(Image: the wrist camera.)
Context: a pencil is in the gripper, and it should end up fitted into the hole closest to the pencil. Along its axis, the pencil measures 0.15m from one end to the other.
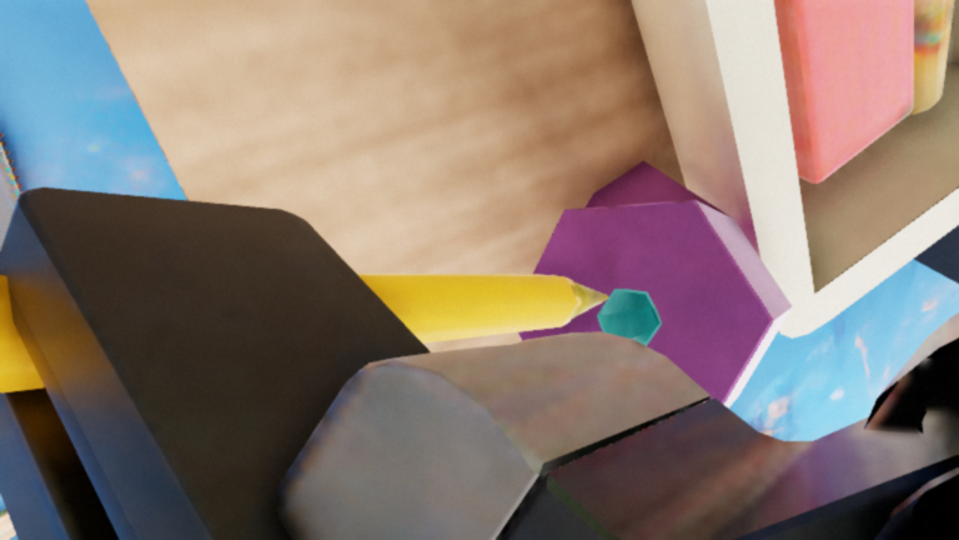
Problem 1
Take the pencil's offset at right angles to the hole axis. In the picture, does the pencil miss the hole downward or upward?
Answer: It misses upward in the picture.
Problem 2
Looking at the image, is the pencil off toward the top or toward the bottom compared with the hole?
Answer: It's off toward the top of the image.
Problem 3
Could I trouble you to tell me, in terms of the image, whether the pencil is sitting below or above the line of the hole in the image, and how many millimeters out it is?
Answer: Above, 4 mm
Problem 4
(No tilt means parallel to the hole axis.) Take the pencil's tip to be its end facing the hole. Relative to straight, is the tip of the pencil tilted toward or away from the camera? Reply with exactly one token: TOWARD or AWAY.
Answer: TOWARD
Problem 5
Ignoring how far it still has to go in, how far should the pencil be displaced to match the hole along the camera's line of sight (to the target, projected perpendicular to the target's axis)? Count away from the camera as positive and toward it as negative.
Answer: -2 mm
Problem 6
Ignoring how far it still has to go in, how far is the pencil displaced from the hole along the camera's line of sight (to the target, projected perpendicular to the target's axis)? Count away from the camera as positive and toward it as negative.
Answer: +2 mm
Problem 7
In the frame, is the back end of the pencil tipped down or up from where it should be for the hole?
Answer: up
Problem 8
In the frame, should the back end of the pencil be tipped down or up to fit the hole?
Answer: down
